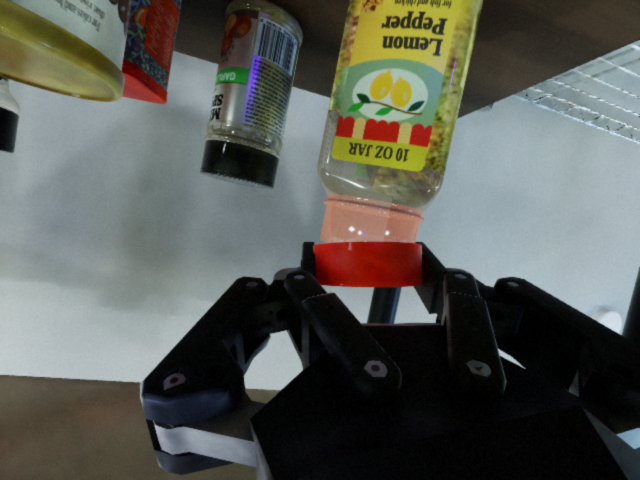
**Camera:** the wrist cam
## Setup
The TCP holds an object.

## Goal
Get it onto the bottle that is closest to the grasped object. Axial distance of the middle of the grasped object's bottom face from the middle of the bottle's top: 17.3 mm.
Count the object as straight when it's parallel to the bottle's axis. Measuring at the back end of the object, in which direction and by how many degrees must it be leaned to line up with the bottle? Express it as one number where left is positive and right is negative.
+12°
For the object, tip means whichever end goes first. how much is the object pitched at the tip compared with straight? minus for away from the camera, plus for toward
-7°
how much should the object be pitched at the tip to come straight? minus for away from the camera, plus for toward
+7°
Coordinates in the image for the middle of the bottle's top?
(372, 213)
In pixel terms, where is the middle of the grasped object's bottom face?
(365, 245)
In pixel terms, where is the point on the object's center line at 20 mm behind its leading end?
(366, 284)
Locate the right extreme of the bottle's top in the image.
(423, 222)
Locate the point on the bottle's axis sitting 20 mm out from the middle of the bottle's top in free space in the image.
(364, 250)
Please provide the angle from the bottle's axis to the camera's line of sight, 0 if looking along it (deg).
87°
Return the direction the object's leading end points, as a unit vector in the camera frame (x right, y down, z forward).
[0.00, -1.00, 0.09]
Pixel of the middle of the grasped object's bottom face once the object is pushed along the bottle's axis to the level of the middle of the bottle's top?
(372, 213)
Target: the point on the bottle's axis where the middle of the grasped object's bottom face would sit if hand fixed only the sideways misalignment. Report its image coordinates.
(365, 245)
